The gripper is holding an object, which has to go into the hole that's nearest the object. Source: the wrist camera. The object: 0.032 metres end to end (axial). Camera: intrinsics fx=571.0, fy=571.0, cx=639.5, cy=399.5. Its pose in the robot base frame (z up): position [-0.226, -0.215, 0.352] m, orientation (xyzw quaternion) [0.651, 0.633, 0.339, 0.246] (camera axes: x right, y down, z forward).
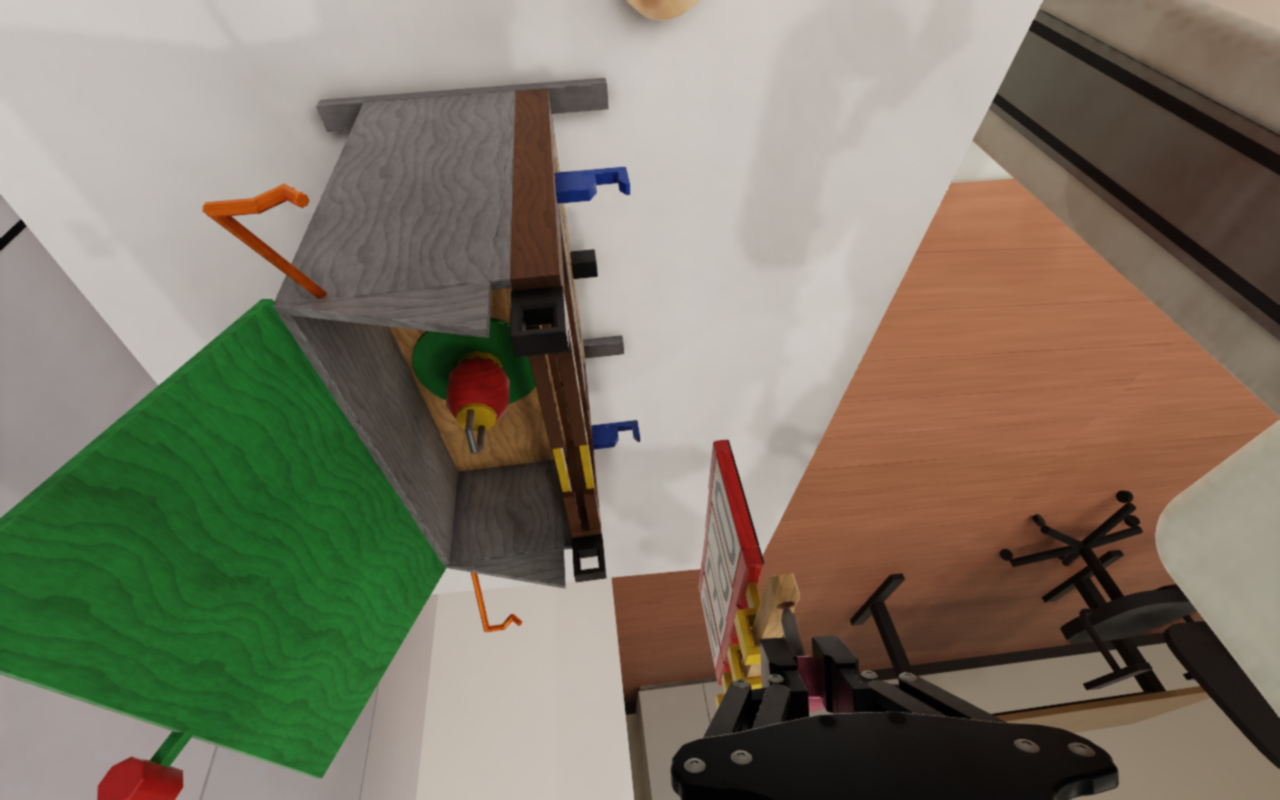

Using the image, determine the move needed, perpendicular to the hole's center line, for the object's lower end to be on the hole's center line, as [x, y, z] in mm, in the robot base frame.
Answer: [3.0, 1.1, 0.0]

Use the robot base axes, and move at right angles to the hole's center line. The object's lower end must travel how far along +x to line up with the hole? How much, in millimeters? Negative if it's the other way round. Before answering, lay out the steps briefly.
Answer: Move right ≈ 0.1 mm, along [-0.32, 0.95, 0.00]
Move farther from the camera ≈ 3.2 mm, along [0.95, 0.32, 0.00]
x: 0.1 × -0.32 + 3.2 × 0.95 = 3.0 mm
Answer: 3.0

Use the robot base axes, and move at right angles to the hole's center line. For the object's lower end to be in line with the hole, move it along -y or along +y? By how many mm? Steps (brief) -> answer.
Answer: Move right ≈ 0.1 mm, along [-0.32, 0.95, 0.00]
Move farther from the camera ≈ 3.2 mm, along [0.95, 0.32, 0.00]
y: 0.1 × 0.95 + 3.2 × 0.32 = 1.1 mm
Answer: 1.1 mm +y

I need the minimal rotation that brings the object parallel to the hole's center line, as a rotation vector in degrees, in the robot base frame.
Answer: [-6, 6, 0]

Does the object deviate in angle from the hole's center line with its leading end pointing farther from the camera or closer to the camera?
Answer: farther

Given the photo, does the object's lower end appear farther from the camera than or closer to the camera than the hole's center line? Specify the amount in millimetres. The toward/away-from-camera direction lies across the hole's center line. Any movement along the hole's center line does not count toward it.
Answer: 3.2 mm closer
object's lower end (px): x=786, y=608
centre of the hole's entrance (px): x=785, y=605
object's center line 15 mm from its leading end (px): x=795, y=651
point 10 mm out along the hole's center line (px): x=793, y=633
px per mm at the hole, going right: 2.8
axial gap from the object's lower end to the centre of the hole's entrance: 2.2 mm
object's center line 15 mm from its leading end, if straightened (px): x=799, y=652
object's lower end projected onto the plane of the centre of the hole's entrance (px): x=784, y=602
